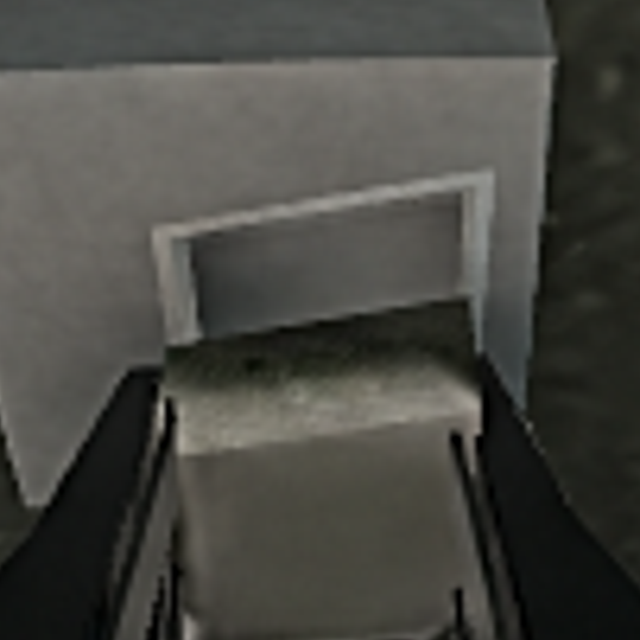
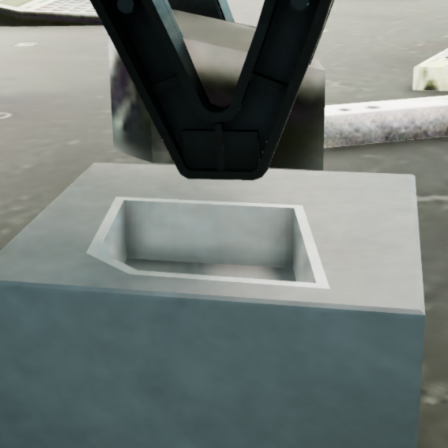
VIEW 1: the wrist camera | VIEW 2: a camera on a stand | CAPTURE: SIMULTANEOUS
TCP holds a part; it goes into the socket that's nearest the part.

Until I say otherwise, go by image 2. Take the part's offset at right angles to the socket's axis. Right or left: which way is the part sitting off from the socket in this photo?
right
